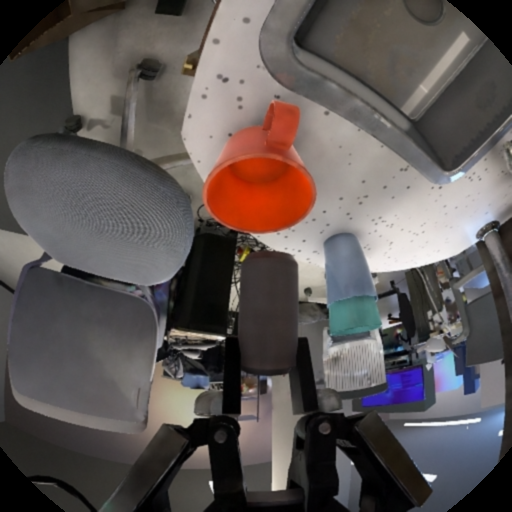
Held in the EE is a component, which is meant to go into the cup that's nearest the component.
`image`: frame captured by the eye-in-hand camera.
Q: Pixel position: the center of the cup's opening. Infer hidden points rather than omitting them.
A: (259, 201)

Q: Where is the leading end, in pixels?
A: (269, 257)

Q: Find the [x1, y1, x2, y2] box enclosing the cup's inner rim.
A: [206, 158, 312, 232]

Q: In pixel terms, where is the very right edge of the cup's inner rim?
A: (312, 200)

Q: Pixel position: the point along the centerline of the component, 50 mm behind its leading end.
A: (267, 361)

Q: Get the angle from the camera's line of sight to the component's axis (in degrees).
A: 75°

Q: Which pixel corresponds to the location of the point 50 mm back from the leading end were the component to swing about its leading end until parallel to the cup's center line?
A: (272, 364)

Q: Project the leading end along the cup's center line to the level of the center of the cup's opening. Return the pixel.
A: (268, 217)

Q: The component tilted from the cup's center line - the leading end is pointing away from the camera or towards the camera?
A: towards

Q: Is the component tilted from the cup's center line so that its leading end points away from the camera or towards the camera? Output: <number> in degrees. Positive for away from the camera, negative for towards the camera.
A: -14

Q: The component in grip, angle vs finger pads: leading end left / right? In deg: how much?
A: right, 1°

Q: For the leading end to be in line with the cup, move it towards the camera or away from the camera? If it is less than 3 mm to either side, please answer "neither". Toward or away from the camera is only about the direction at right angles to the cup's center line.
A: towards

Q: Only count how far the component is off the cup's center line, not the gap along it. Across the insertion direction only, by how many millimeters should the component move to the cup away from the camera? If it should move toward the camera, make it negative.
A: -12.7 mm

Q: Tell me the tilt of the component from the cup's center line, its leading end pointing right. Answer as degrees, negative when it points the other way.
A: 3

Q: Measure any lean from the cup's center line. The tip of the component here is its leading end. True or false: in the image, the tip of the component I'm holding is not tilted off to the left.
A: True
